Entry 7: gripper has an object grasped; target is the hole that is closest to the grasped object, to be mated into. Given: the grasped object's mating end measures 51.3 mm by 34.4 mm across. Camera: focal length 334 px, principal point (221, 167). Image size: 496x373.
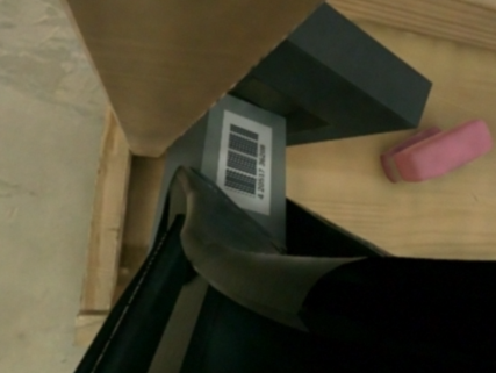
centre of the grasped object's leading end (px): (221, 133)
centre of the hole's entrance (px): (262, 114)
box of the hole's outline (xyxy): [209, 77, 331, 138]
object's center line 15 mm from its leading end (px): (218, 161)
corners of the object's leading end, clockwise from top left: (213, 86), (286, 117), (227, 167), (168, 146)
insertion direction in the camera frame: [0.39, -0.91, 0.16]
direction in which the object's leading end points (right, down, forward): [0.09, -0.86, 0.50]
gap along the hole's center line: 16.4 mm
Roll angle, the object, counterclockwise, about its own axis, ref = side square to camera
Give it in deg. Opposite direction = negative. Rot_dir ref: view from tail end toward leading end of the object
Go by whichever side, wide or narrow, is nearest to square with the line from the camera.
-24.2
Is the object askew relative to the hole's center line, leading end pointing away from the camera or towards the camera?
away
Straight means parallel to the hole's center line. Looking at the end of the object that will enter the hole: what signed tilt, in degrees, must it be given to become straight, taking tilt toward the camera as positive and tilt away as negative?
22.0°
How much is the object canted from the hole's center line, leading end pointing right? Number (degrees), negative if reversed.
-15.3
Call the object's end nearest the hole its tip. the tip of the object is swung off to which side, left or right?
left
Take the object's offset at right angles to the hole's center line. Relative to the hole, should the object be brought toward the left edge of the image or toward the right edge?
It should be brought toward the right edge.
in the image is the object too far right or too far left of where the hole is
too far left
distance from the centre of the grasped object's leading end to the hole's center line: 13.9 mm
